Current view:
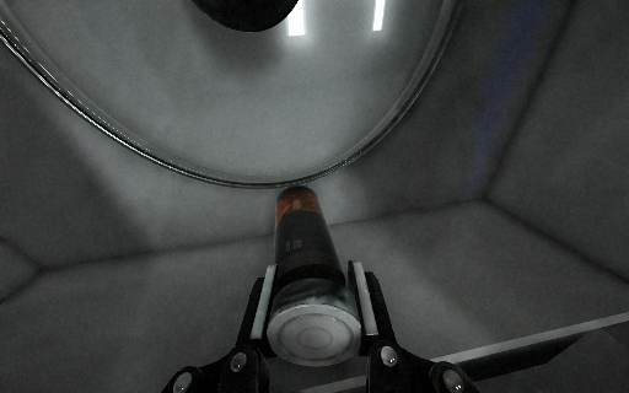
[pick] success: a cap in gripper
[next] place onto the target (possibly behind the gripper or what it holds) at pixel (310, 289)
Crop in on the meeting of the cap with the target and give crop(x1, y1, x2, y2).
crop(260, 220, 400, 360)
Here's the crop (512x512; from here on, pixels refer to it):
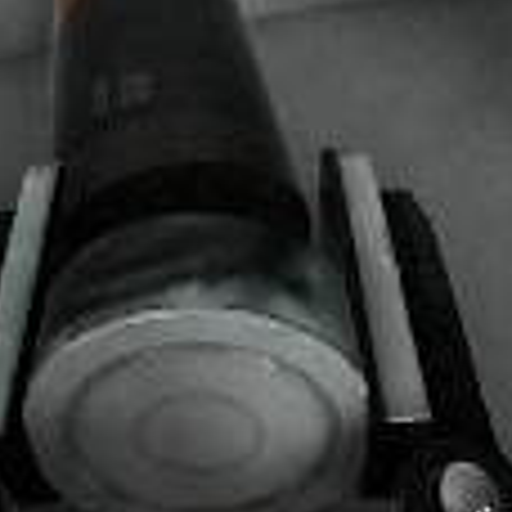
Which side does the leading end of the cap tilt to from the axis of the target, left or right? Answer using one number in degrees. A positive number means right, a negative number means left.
8.7
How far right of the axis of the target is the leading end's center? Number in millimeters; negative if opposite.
1
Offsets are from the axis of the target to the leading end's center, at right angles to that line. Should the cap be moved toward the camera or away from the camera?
away from the camera
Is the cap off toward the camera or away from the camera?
toward the camera
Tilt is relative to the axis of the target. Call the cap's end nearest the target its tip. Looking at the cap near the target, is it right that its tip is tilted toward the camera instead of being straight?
No
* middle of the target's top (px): [182, 254]
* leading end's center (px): [199, 329]
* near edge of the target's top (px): [169, 164]
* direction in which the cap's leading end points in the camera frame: [0.01, -0.40, 0.92]
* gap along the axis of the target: 14 mm
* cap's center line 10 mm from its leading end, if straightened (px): [212, 414]
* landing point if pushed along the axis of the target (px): [185, 236]
